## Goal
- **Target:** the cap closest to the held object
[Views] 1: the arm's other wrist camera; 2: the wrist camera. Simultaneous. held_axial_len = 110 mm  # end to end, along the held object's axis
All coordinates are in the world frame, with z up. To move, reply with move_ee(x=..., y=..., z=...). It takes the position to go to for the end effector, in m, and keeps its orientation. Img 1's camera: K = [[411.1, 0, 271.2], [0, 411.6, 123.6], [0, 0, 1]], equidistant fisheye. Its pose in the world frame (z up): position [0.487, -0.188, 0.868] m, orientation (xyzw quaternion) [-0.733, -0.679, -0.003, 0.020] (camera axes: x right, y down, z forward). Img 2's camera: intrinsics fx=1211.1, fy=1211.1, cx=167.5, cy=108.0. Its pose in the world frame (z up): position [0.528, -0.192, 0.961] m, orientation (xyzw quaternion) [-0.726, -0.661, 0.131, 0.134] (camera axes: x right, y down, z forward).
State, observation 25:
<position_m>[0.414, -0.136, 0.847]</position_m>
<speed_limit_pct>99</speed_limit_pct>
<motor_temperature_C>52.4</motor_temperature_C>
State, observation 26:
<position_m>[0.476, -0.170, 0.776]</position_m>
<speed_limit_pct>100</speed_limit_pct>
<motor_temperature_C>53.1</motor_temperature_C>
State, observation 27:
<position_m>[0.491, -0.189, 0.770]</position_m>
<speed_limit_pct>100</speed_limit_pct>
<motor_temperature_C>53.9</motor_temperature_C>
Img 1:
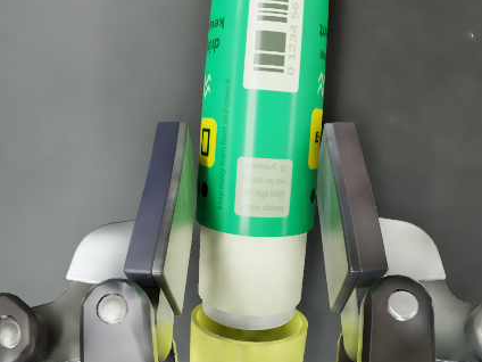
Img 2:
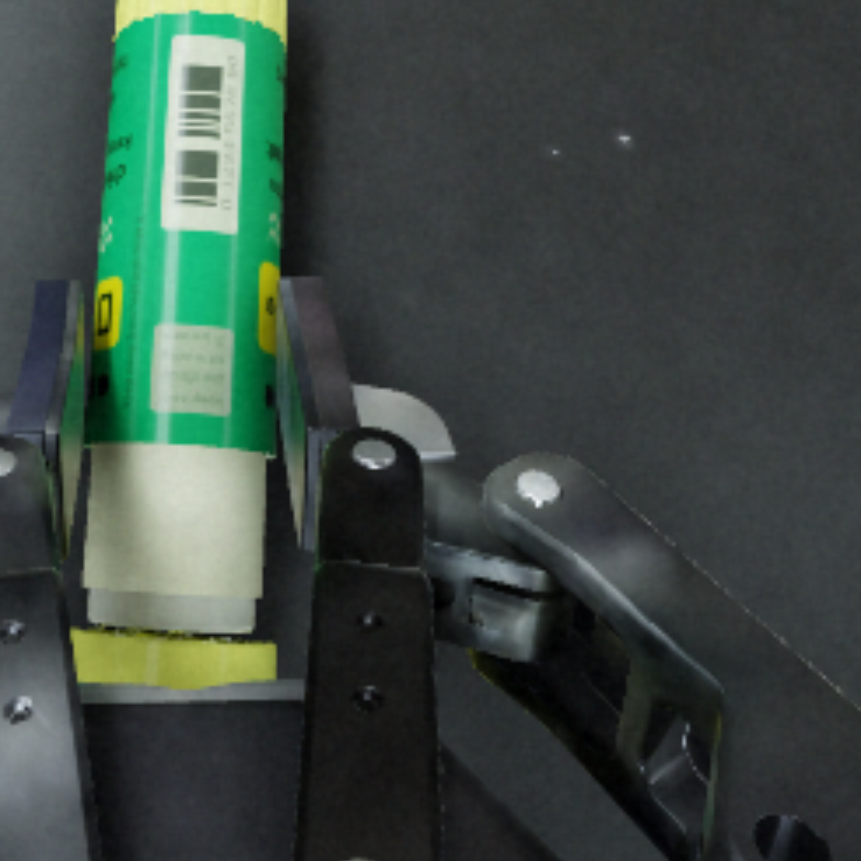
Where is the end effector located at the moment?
[0.491, -0.189, 0.770]

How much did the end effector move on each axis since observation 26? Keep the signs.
[0.015, -0.019, -0.006]

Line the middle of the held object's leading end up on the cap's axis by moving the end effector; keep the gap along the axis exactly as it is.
move_ee(x=0.491, y=-0.189, z=0.773)
